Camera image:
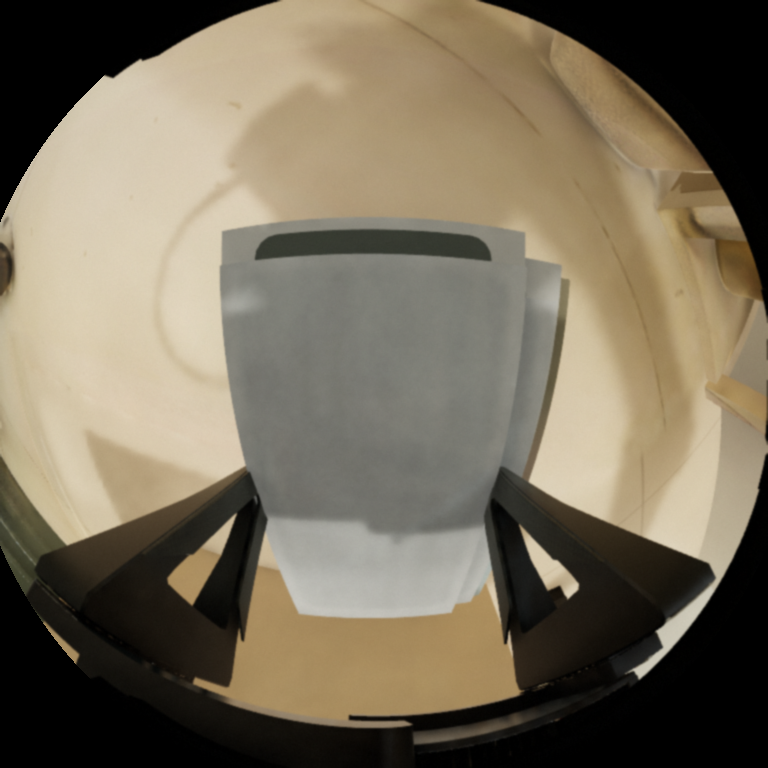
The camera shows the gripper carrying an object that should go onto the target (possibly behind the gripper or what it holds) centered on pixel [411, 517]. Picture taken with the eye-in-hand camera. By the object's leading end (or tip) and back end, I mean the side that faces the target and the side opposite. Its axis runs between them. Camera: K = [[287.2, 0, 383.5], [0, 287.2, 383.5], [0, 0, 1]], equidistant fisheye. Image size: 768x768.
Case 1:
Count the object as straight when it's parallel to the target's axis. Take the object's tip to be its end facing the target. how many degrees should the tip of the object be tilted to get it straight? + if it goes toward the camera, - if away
+2°
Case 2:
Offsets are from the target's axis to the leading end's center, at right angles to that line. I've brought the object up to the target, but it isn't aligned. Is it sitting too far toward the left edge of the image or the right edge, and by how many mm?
The left edge, 13.3 mm
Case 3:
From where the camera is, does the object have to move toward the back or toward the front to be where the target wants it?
back
